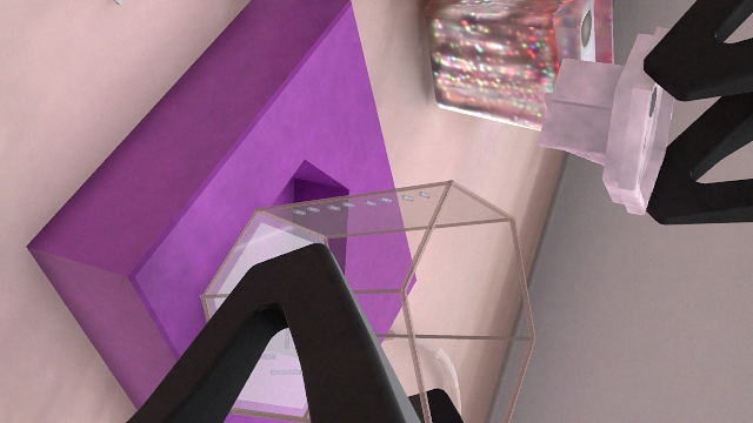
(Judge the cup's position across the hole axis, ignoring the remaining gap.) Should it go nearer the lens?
No
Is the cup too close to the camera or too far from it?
Too close
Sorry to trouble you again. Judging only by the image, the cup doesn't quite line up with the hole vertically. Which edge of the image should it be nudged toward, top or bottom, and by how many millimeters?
Top, 12.1 mm
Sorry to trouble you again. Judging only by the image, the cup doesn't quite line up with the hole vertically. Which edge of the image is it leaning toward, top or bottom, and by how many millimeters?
Bottom, 12.1 mm
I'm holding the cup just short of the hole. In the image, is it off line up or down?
down
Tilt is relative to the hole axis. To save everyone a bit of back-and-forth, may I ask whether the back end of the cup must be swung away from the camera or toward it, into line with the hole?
Away
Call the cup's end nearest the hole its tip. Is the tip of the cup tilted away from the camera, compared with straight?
Yes
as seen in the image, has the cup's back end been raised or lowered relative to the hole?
it's been raised.
